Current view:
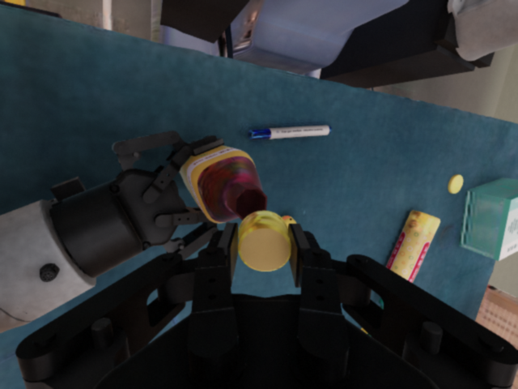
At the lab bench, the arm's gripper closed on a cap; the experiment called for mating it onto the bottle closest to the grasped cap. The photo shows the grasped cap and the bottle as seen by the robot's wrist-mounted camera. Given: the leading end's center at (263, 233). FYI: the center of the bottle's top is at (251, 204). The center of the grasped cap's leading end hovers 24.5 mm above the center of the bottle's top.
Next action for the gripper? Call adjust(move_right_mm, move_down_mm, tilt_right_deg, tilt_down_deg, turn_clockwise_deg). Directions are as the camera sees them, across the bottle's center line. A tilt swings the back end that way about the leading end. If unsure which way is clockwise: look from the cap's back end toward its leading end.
adjust(1.0, -12.9, 23, -1, 0)
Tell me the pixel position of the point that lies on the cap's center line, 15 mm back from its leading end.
(263, 243)
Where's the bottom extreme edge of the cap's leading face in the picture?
(263, 255)
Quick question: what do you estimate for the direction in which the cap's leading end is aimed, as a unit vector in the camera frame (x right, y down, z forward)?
[0.00, -0.28, 0.96]
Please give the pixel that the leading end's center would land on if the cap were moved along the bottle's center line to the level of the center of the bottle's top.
(250, 220)
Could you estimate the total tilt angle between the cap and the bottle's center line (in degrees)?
23°
